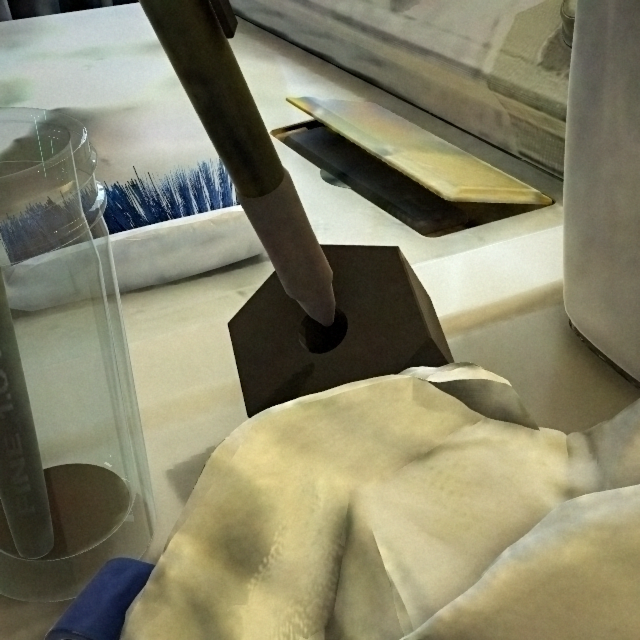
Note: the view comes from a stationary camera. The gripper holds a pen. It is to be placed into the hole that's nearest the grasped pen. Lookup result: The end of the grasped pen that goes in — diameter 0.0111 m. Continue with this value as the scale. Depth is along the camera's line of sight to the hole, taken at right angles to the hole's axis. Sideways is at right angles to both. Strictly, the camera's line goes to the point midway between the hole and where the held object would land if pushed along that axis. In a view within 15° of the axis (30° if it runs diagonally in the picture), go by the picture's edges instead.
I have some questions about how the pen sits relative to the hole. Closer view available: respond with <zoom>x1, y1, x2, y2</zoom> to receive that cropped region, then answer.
<zoom>200, 210, 380, 390</zoom>
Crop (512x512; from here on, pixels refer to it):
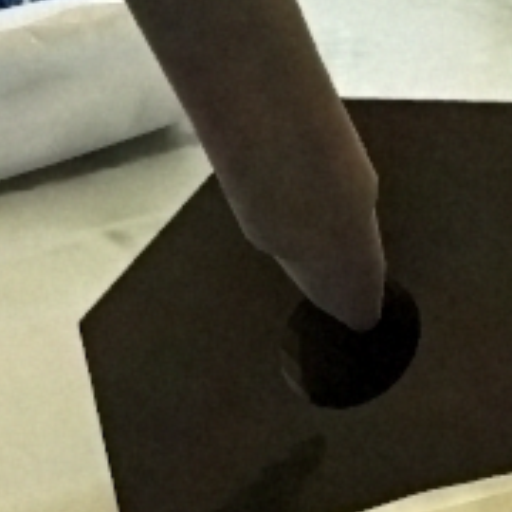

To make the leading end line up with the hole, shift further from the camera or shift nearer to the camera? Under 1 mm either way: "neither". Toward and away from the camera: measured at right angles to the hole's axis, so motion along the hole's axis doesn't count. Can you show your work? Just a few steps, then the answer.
Leading end at (364, 318), hole at (349, 339)
Gap along the axis ≈ 5.9 mm
Pushed straight in, it lands at (391, 349)
Its miss has a component of 35.4 px nearer to the camera
Scale that way ≈ 9.83 px/mm
Offset = 35.4 / 9.83 = 3.6 mm
Final answer: further

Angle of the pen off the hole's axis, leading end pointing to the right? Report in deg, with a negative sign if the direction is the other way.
-10

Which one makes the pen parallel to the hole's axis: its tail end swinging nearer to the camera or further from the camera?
nearer

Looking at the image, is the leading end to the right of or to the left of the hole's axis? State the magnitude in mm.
2.1 mm right

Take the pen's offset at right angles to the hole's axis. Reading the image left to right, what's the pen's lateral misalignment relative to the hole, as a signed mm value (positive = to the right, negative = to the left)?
+2.1 mm

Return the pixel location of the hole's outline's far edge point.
(309, 292)

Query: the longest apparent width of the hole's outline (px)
151

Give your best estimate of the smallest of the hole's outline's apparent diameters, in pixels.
123

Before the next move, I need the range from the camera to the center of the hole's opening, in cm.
21.6 cm

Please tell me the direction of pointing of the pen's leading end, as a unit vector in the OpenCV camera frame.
[0.28, 0.57, 0.77]

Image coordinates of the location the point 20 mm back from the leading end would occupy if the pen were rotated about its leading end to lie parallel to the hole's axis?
(264, 201)
